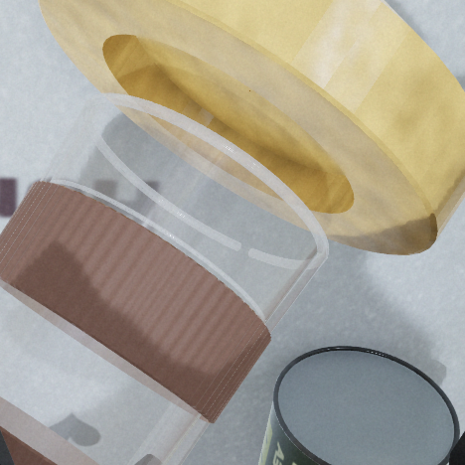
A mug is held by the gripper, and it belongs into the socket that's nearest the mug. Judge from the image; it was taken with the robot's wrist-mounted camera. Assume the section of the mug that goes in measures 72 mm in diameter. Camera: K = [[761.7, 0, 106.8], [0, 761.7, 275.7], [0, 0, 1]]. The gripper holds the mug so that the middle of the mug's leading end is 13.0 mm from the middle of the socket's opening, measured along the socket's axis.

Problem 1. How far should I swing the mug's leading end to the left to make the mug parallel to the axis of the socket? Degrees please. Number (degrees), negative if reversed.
0
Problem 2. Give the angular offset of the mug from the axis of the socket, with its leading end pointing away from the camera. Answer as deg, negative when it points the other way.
+5
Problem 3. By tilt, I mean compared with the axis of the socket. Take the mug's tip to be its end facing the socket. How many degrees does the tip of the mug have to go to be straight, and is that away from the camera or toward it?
5°, toward the camera
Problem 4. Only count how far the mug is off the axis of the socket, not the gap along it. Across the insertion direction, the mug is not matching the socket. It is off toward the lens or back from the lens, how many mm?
Back from the lens, 4.5 mm.
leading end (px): (203, 183)
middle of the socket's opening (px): (223, 130)
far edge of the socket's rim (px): (205, 158)
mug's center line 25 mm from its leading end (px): (149, 263)
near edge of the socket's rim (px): (249, 88)
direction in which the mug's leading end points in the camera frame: [0.55, -0.82, 0.13]
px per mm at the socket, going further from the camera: 1.1
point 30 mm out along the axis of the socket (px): (156, 229)
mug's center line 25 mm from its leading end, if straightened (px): (148, 264)
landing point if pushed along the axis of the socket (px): (231, 141)
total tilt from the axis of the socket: 6°
